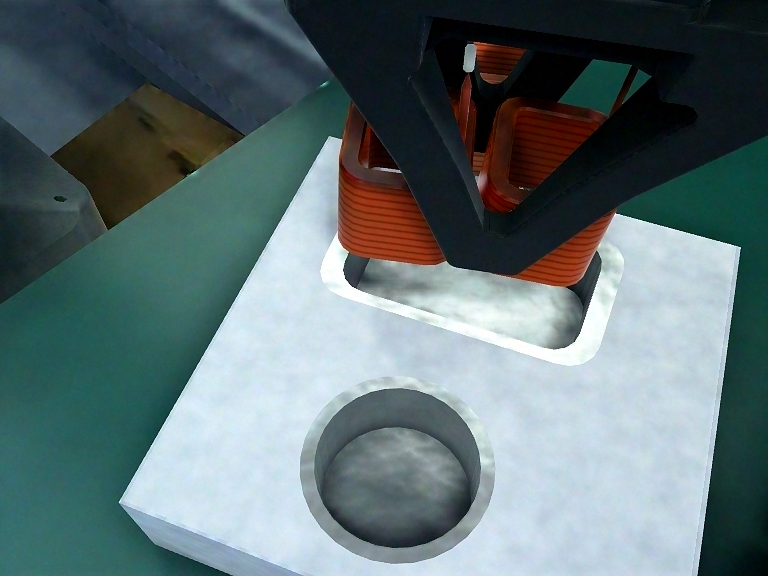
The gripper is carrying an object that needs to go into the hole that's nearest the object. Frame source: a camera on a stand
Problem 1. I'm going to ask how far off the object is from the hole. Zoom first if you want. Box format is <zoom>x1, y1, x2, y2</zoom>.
<zoom>300, 0, 760, 460</zoom>
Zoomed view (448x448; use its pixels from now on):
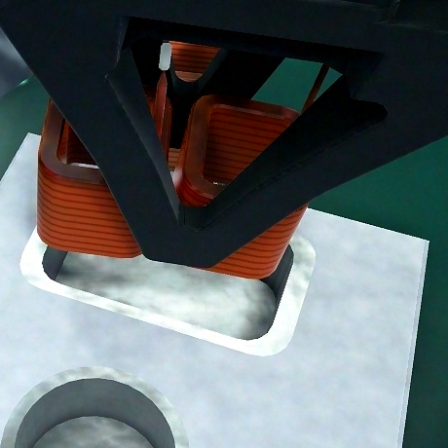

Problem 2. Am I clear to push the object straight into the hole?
Not yet. Tilt the object's rear end 4° left, pivoting on its bottom. Twist it 13° clockwise, as seen from its rear end. Move the object 3.1 mm right and 2.7 mm to the near side. Then push it straight in.

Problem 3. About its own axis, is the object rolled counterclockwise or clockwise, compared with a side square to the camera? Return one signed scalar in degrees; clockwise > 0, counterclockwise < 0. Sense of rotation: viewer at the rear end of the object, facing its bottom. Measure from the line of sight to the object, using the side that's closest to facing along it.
-6

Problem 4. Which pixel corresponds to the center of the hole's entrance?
(168, 256)

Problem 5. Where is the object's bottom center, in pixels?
(161, 212)

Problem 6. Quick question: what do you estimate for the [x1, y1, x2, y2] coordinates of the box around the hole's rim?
[32, 177, 298, 349]

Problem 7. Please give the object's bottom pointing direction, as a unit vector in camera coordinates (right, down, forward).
[-0.07, 0.58, 0.81]

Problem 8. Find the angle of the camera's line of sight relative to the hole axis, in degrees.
37°

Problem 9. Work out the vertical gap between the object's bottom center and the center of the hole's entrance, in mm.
12.2 mm

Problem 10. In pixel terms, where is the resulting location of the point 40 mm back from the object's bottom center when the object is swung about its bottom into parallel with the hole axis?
(181, 68)

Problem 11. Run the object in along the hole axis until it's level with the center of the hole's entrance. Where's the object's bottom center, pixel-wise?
(156, 245)
